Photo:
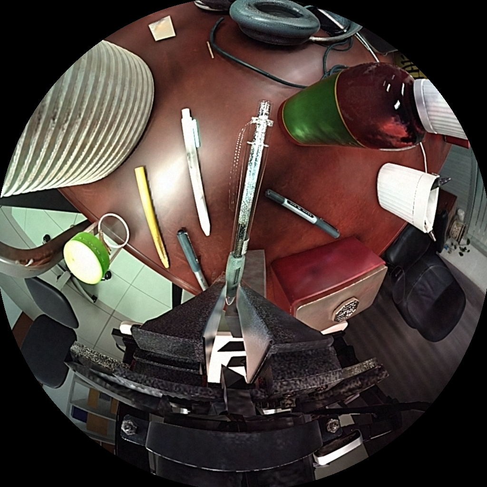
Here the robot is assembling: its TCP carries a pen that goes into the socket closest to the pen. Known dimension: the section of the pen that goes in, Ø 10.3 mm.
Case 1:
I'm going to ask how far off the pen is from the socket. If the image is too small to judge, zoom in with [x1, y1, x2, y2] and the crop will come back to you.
[190, 230, 290, 330]
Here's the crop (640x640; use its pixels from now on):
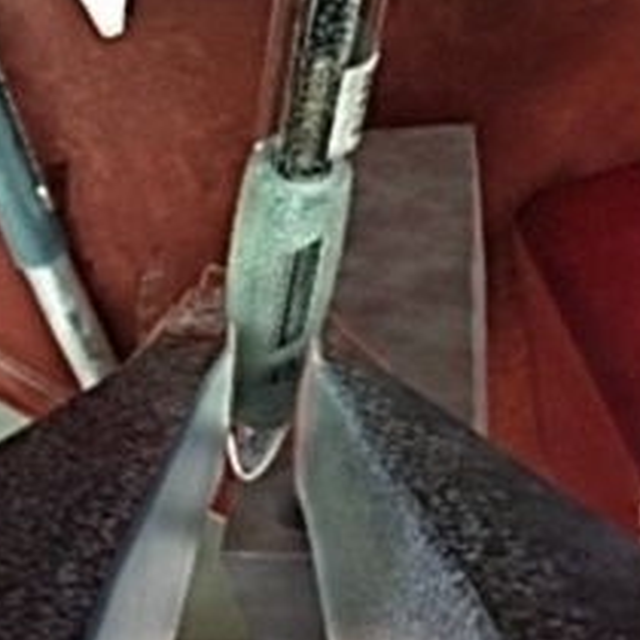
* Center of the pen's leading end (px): (246, 470)
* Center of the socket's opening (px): (308, 496)
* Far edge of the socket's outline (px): (298, 464)
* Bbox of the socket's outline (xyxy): [265, 462, 352, 531]
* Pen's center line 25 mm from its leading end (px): (266, 358)
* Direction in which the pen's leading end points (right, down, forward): [-0.16, 0.78, 0.60]
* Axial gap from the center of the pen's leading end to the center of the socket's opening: 6.9 mm
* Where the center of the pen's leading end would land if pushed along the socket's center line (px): (256, 501)
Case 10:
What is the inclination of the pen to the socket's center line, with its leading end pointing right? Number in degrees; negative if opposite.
-14
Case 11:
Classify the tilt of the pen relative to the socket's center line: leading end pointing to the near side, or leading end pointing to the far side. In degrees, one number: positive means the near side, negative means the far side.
-11
